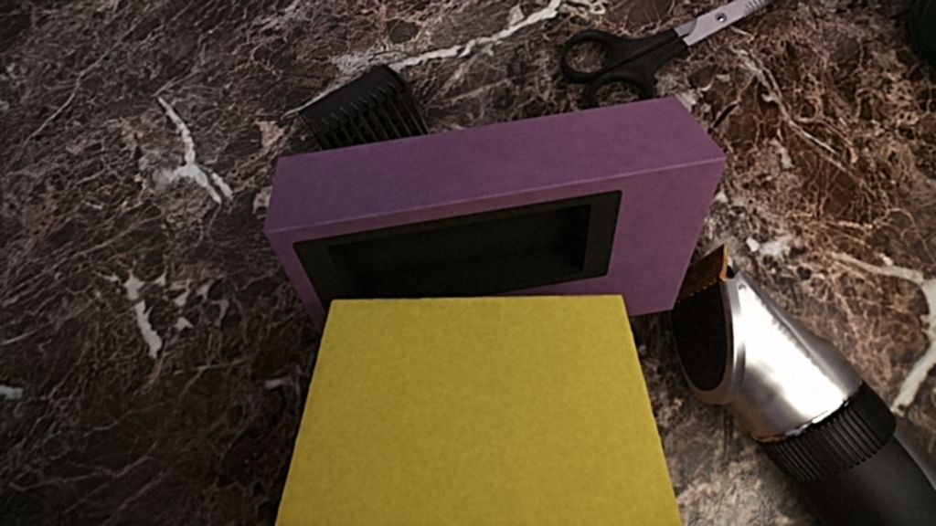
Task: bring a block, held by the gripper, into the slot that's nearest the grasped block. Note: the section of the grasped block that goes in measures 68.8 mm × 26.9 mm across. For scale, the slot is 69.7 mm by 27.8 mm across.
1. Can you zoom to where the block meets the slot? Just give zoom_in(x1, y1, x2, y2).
zoom_in(230, 46, 710, 526)
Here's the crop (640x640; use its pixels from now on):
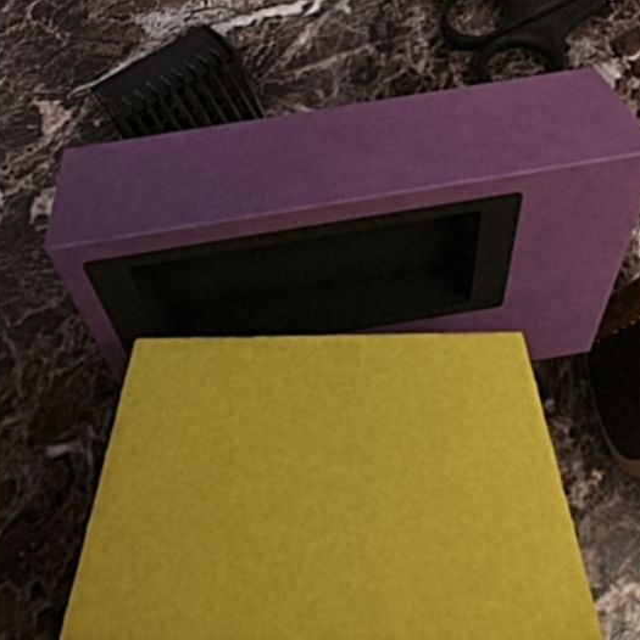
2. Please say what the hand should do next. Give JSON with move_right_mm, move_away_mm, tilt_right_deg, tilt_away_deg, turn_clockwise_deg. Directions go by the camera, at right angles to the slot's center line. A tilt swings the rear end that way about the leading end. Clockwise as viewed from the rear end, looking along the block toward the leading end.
{"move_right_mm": 0.1, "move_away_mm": -3.1, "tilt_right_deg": 8, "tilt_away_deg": 1, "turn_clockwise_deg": -3}
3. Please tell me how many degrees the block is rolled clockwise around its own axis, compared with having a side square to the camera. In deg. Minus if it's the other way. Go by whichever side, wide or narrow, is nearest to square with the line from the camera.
-1
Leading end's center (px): (328, 376)
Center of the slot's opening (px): (312, 286)
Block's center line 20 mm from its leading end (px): (328, 472)
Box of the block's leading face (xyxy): [133, 328, 524, 416]
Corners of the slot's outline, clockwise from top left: (126, 267), (482, 209), (470, 303), (164, 353)
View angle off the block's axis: 55 deg
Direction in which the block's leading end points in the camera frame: [0.01, -0.73, 0.68]
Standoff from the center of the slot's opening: 20.9 mm
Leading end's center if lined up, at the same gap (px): (327, 366)
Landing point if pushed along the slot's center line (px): (313, 296)
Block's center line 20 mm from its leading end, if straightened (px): (346, 471)
